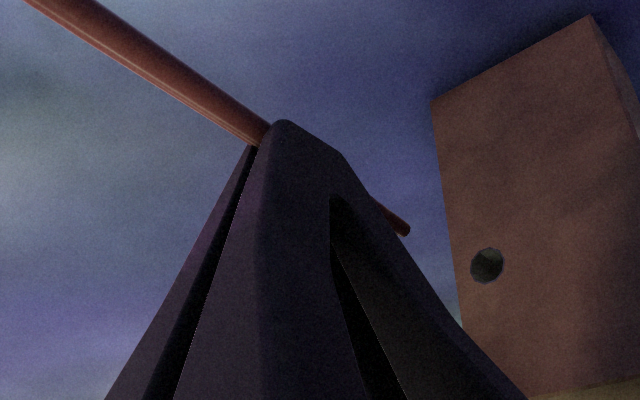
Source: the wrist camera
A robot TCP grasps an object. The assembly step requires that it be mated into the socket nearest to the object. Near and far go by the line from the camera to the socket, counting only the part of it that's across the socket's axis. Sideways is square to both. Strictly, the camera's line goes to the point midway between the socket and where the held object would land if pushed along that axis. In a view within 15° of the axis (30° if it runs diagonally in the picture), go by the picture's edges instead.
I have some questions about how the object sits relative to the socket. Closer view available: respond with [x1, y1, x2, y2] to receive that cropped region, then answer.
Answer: [340, 160, 530, 350]
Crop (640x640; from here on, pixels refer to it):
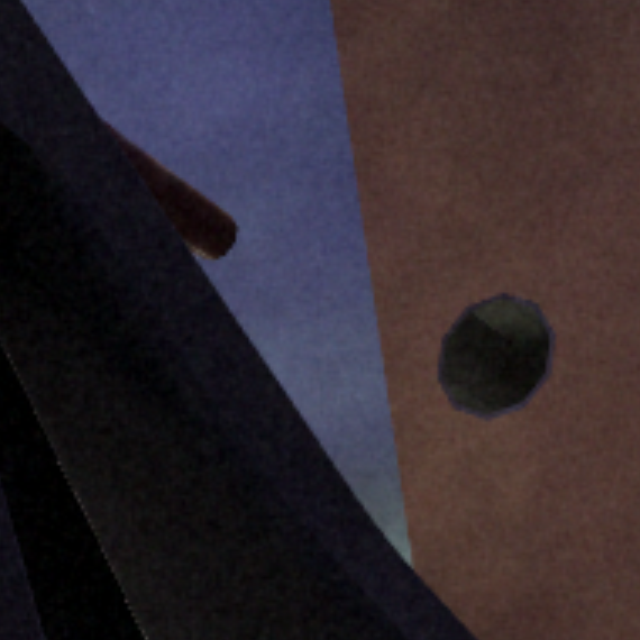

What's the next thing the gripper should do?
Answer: Tilt the object's back end 4 deg nearer to the camera, pivoting on its leading end. Shift the object 3.7 mm toward the top of the picture. Then slide it straight in.
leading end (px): (217, 237)
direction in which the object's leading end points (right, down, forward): [0.69, 0.44, 0.57]
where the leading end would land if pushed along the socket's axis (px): (458, 402)
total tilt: 4 deg
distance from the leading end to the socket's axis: 3.7 mm
